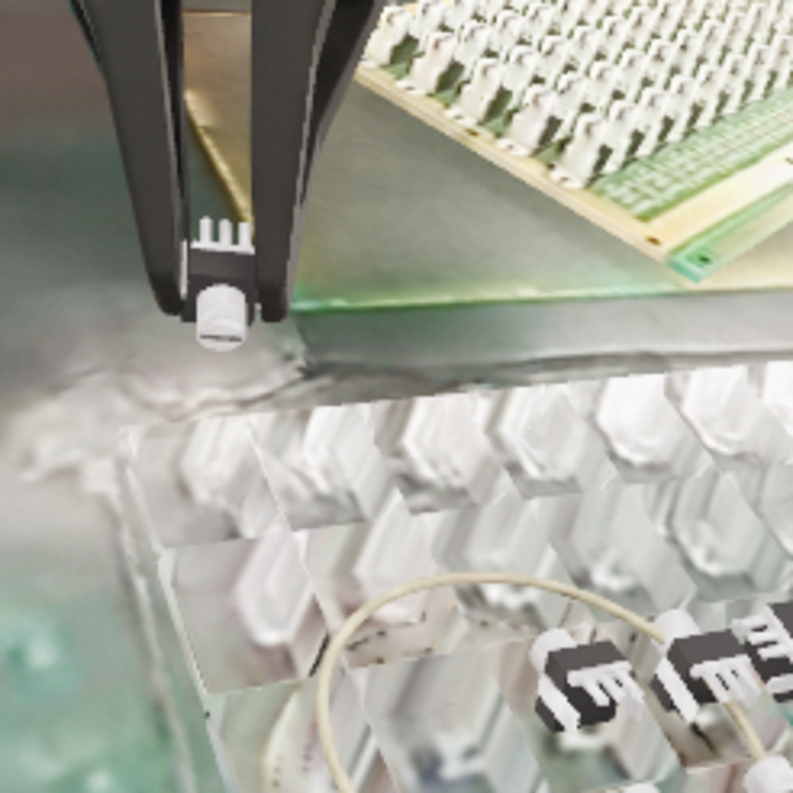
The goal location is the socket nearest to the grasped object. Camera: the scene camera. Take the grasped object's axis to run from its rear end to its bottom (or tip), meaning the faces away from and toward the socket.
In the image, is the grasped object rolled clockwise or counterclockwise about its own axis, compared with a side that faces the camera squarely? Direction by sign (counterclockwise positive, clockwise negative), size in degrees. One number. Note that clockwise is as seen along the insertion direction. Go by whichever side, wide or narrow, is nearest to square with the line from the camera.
9

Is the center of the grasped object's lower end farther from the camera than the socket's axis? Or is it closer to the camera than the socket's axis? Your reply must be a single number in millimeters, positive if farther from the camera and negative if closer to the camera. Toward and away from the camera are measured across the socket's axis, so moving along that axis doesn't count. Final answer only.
5.7

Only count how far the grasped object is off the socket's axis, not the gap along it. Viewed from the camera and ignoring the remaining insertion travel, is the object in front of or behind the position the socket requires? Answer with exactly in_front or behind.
behind

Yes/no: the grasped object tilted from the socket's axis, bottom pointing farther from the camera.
Yes

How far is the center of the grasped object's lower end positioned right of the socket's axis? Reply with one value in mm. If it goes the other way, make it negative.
-2.9

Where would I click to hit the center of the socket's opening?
(201, 480)

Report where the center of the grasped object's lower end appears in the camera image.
(216, 311)

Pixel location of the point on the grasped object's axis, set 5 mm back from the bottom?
(221, 287)

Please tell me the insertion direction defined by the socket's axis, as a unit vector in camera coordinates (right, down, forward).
[-0.24, 0.80, 0.55]

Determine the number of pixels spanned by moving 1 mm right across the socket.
7.1

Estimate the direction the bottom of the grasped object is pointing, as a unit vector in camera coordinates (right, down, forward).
[-0.22, 0.66, 0.72]

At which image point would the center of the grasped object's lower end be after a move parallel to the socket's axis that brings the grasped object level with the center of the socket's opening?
(186, 449)

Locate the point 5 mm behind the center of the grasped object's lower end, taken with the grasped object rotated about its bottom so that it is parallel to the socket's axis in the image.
(222, 281)
